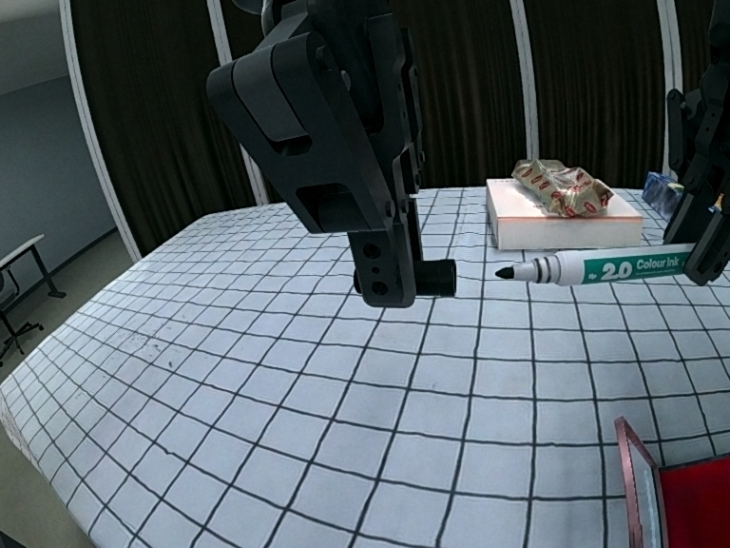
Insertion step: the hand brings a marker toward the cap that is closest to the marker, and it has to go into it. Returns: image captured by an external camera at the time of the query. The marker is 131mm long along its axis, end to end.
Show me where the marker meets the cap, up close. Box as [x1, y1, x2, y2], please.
[400, 190, 560, 350]
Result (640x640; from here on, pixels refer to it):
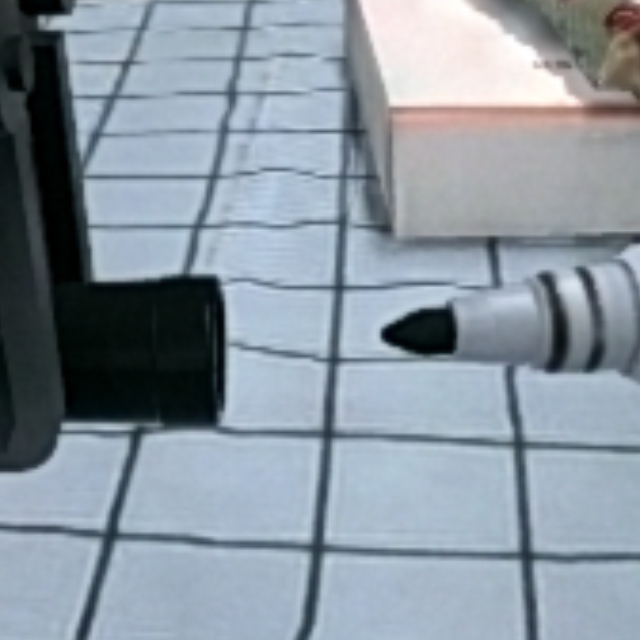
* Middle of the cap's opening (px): [221, 351]
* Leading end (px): [381, 335]
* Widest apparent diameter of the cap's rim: 122 px
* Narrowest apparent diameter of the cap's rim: 10 px
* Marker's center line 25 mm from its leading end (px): [588, 319]
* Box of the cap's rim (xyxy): [216, 290, 226, 412]
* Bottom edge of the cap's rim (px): [221, 412]
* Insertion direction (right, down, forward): [-0.94, 0.01, 0.35]
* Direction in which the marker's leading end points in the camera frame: [-0.98, 0.07, 0.16]
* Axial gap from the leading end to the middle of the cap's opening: 17.4 mm
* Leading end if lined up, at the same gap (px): [384, 349]

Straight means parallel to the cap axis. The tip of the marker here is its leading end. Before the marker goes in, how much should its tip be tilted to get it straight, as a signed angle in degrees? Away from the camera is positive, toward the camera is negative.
+10.9°

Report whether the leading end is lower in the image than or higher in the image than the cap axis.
Higher

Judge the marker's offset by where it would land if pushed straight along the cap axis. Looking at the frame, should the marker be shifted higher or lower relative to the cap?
Lower

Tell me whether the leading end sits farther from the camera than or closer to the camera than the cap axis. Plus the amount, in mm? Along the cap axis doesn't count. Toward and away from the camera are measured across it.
Unclear from this view: probably between 5.0 mm closer and 16.0 mm farther. A closer look or another angle would help.
